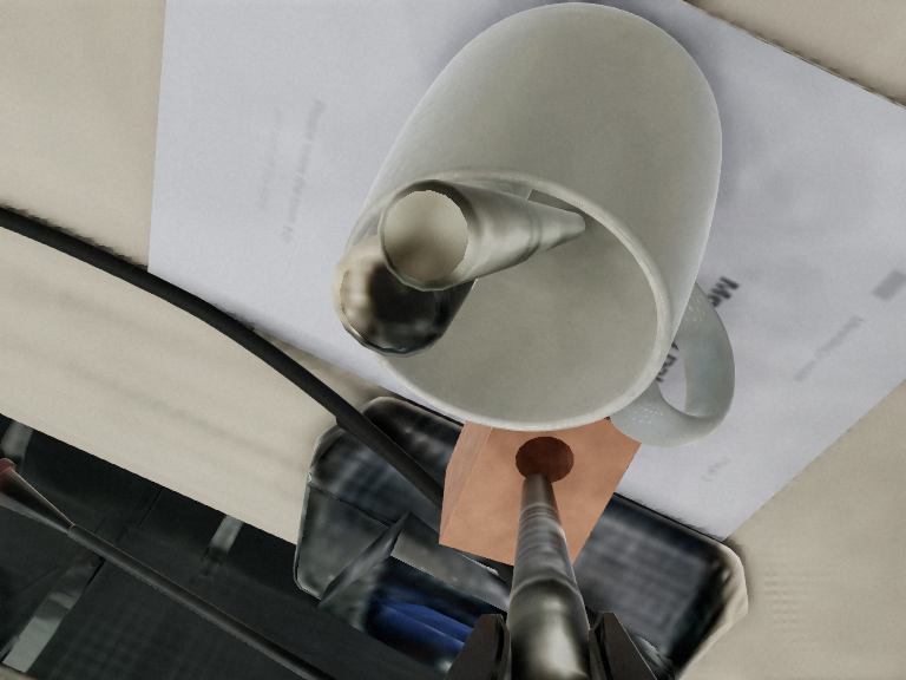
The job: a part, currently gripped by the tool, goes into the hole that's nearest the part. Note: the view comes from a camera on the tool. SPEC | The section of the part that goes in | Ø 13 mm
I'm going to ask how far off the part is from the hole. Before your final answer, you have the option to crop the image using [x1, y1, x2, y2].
[420, 380, 700, 660]
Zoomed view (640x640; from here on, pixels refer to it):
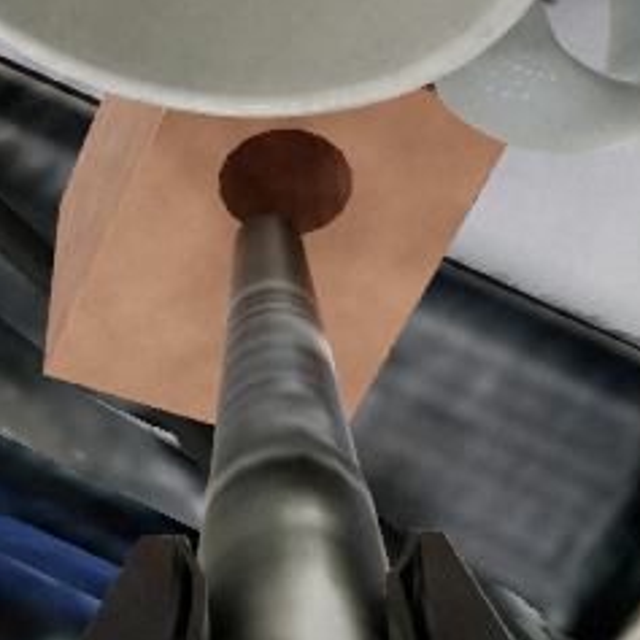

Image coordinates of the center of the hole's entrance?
(285, 183)

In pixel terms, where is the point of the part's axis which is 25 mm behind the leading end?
(272, 315)

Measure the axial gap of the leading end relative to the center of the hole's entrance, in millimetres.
3.9

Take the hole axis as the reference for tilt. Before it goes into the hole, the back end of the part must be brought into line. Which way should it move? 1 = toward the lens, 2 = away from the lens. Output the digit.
2

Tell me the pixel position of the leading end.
(267, 241)

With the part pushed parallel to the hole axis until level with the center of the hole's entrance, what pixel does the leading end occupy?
(266, 224)

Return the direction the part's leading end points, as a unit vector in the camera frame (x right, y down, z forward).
[0.07, -0.21, 0.97]

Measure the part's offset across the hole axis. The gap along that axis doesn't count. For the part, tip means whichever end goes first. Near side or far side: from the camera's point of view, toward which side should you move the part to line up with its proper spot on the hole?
Near side

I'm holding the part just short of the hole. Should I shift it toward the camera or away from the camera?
I should shift it toward the camera.
